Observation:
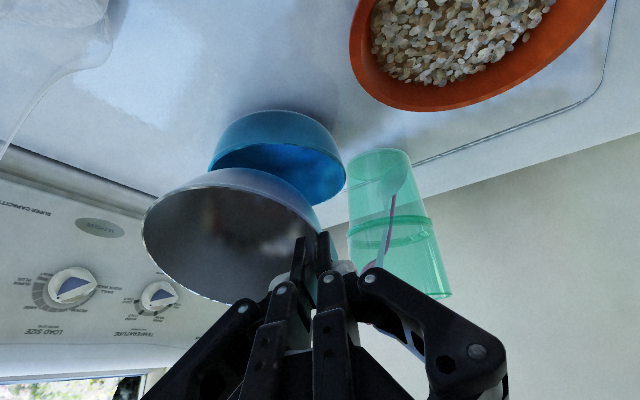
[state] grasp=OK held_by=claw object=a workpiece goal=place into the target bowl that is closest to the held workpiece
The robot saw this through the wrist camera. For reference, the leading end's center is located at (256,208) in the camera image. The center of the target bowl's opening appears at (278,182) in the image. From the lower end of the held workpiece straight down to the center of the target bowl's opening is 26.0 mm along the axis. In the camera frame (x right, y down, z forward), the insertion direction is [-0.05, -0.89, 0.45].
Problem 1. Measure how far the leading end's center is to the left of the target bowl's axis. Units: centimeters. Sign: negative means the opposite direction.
1.72
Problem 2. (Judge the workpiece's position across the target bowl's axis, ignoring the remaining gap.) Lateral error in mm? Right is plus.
-17.2 mm
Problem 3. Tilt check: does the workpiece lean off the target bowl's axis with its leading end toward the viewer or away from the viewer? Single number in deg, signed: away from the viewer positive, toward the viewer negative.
23
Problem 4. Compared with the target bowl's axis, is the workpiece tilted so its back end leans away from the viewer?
No
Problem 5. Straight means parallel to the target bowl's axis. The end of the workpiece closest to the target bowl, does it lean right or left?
It leans right.
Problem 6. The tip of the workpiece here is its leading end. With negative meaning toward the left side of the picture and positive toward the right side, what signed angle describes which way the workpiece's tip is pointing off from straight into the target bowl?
+11°
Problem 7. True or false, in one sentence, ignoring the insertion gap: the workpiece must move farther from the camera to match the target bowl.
True, it must move farther from the camera.
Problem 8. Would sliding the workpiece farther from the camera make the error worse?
No
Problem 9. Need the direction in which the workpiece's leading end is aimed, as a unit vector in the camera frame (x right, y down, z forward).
[0.09, -0.62, 0.78]
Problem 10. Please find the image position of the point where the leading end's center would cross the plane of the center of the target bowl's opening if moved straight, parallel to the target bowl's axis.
(257,179)
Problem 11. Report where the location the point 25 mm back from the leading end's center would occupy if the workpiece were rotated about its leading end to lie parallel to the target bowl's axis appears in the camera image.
(254,239)
